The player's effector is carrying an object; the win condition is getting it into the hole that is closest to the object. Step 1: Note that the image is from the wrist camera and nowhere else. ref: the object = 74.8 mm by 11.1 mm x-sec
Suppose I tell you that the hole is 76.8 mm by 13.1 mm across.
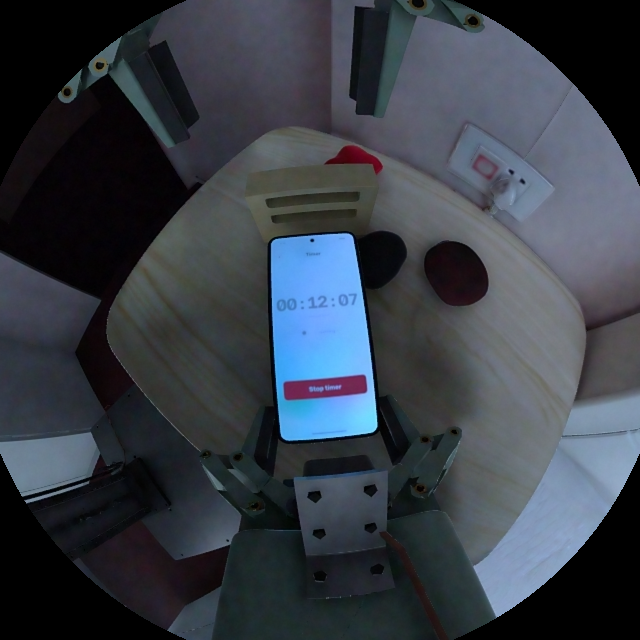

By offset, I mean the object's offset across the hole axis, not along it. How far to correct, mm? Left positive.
-3.6 mm

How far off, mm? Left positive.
3.6 mm
